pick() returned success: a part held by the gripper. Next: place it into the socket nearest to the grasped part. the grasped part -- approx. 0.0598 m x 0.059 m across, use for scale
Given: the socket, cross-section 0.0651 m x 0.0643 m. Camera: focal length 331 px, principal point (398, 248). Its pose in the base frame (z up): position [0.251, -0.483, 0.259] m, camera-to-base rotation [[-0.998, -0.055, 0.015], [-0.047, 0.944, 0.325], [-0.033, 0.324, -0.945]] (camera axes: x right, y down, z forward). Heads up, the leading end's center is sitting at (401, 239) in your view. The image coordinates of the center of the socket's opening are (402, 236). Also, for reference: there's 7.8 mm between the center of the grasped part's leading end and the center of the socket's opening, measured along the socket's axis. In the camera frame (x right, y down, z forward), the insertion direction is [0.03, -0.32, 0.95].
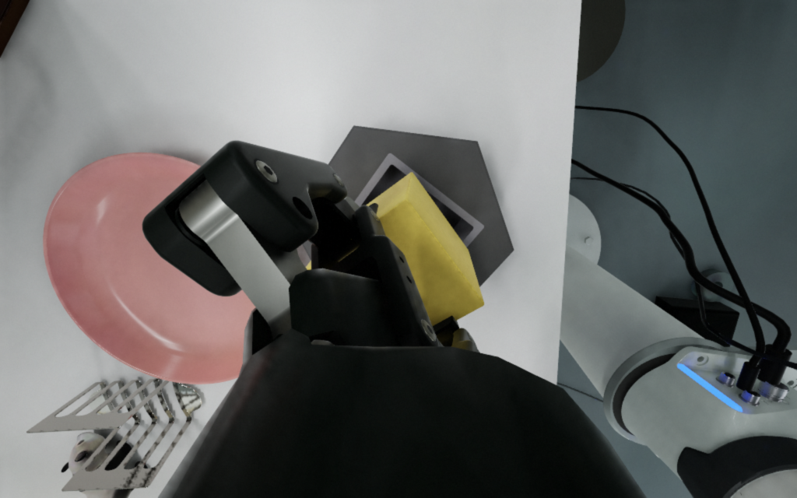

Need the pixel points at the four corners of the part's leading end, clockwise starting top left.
(334, 227), (412, 170), (469, 250), (392, 297)
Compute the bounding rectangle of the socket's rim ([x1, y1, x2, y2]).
[332, 163, 474, 300]
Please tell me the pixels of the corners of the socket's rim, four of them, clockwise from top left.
(391, 163), (474, 227), (412, 300), (332, 244)
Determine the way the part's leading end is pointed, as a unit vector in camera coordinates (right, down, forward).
[0.07, -0.39, 0.92]
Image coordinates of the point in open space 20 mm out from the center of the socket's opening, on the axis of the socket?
(401, 246)
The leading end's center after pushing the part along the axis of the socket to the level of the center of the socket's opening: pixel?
(402, 235)
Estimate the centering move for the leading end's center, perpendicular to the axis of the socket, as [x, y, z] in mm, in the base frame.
[-0.3, 0.6, 0.0]
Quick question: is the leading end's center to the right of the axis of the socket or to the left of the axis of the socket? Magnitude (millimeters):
left, 0.3 mm
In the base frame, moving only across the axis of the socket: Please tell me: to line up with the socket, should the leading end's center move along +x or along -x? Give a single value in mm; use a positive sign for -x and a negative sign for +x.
0.3
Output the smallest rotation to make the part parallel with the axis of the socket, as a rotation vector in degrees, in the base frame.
[4, -2, 0]
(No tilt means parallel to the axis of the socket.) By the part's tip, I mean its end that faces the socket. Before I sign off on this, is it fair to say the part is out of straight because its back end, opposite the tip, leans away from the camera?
Yes
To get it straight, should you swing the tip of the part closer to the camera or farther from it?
farther
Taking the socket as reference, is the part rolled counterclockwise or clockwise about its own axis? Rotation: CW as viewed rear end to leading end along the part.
clockwise
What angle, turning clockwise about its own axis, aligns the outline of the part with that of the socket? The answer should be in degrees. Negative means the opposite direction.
-17
